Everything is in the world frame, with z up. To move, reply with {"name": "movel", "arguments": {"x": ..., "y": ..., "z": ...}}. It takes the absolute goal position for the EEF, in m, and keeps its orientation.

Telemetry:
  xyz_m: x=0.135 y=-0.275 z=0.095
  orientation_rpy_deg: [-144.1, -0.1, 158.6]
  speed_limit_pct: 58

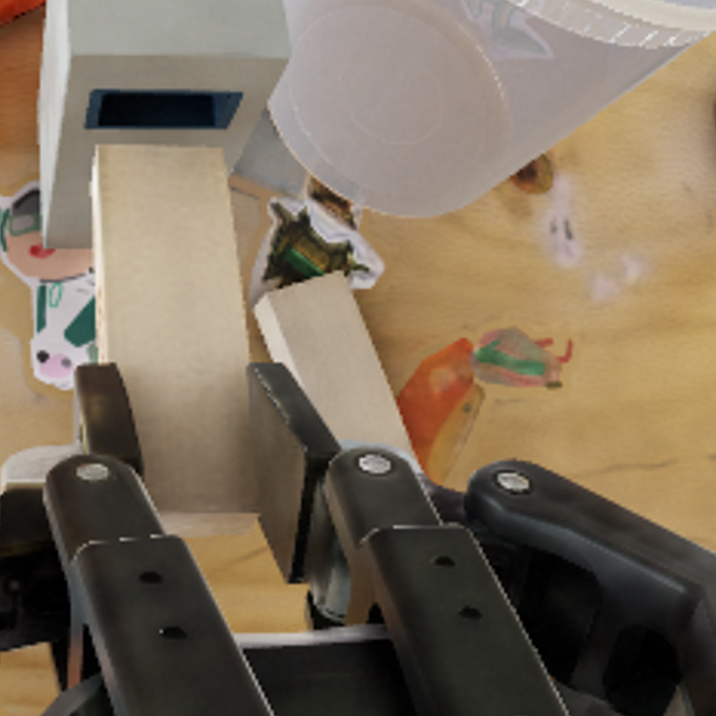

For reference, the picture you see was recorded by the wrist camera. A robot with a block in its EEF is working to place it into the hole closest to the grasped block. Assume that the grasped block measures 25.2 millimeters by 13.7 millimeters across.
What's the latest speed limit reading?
58%
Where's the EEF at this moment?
x=0.135 y=-0.275 z=0.095
